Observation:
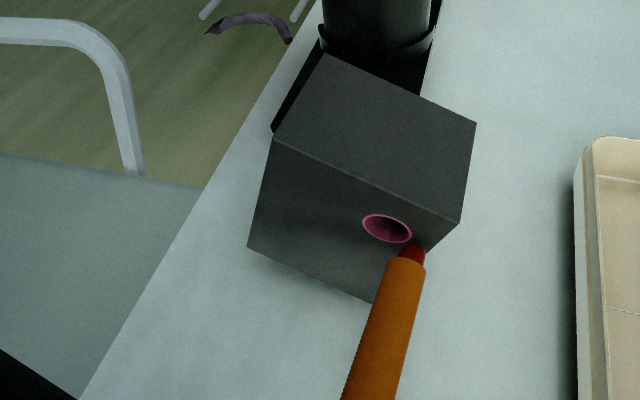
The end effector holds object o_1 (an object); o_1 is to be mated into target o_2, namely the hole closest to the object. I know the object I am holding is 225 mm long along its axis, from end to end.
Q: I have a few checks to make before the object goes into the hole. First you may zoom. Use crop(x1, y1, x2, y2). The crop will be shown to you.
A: crop(260, 170, 460, 370)
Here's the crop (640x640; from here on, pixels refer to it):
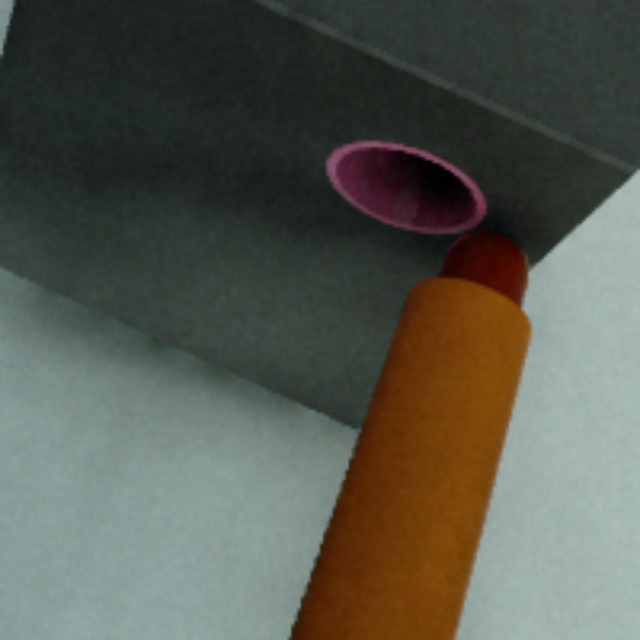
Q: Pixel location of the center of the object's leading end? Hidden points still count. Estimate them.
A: [493, 249]
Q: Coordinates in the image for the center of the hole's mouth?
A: [405, 189]
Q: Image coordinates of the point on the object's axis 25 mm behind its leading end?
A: [416, 495]
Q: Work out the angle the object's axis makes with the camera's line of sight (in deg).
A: 48°
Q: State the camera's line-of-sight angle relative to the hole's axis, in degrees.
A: 55°
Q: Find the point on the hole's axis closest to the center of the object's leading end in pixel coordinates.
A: [402, 199]
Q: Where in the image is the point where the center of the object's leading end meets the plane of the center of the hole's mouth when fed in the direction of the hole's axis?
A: [495, 239]
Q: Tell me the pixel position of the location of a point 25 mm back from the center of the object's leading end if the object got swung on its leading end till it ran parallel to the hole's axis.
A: [426, 522]
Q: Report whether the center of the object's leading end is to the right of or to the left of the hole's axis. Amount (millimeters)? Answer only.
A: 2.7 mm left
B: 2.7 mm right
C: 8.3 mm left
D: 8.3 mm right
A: D
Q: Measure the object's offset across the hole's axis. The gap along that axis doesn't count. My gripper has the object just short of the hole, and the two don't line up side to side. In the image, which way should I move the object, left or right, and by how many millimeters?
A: Left, 8.3 mm
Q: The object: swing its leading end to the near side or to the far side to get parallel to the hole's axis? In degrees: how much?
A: near side, 8°
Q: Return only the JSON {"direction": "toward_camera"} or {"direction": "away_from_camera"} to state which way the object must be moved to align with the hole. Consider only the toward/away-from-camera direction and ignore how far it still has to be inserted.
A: {"direction": "toward_camera"}
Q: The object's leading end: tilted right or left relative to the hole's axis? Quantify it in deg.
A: right, 3°
